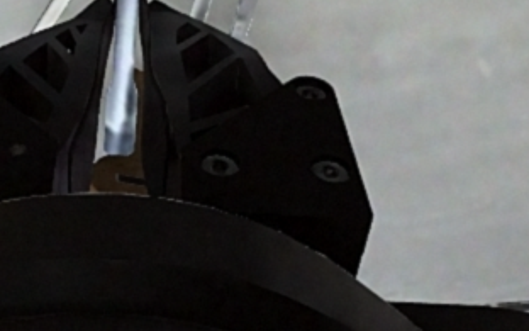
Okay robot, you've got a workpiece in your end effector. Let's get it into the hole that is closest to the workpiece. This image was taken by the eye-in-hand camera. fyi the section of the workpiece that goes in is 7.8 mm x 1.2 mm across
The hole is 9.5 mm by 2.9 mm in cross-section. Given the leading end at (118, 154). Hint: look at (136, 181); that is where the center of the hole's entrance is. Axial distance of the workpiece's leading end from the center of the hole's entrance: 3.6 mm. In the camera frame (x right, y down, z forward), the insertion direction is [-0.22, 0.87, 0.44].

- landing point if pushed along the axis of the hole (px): (115, 165)
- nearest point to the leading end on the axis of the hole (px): (139, 169)
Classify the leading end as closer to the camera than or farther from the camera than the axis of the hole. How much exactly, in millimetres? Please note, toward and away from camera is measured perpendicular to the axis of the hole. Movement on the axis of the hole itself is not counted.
farther, 4.3 mm
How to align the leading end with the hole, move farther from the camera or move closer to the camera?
closer
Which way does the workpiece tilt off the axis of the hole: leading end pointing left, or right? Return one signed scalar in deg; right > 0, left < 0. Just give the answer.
8.3
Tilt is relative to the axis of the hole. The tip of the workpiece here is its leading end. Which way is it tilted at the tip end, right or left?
right
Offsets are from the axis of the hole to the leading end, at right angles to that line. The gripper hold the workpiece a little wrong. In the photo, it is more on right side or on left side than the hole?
Left side
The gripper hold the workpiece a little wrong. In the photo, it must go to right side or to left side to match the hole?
Right side
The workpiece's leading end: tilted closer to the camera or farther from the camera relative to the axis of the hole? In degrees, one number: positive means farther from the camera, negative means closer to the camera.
6.3
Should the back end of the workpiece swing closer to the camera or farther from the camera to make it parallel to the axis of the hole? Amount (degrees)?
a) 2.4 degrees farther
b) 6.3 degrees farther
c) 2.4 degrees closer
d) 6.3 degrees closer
b
